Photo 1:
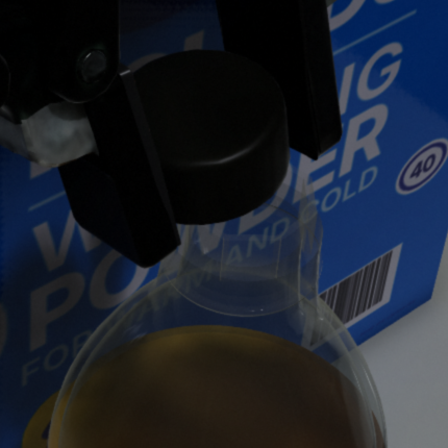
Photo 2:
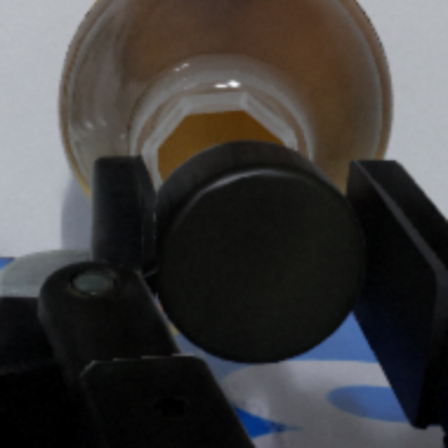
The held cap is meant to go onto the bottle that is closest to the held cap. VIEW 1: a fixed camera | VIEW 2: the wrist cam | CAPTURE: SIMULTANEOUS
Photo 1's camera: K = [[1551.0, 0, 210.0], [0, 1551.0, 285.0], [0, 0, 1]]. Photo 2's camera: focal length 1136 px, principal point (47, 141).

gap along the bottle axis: 3.7 mm
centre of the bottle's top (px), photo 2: (221, 179)
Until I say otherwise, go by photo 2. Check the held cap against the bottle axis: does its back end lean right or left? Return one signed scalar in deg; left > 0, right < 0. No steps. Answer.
-9
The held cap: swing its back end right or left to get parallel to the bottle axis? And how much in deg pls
9° left
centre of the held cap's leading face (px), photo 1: (201, 161)
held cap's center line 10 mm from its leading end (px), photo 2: (257, 260)
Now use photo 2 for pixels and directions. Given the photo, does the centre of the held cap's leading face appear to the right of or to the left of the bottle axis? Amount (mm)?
3.6 mm right
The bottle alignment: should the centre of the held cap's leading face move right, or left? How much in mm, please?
3.6 mm left
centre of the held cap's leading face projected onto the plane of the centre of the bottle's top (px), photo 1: (200, 177)
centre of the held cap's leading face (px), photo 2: (244, 239)
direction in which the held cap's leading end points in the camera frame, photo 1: [0.07, 0.65, 0.76]
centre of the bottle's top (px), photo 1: (247, 193)
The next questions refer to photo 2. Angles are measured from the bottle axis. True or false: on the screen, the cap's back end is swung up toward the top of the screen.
False
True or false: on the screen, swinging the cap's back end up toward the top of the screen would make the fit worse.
False
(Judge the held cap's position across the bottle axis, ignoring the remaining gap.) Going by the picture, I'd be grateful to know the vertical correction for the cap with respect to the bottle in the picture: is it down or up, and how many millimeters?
Up, 8.0 mm
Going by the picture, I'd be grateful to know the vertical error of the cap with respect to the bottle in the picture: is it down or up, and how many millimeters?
Down, 8.0 mm
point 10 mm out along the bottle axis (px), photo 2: (220, 194)
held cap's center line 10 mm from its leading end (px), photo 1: (197, 118)
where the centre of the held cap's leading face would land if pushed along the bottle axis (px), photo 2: (244, 232)
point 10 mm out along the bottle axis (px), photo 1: (252, 148)
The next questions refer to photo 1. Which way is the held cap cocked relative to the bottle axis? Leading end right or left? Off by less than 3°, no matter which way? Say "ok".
right
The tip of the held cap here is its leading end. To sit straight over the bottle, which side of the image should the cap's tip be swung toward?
Left
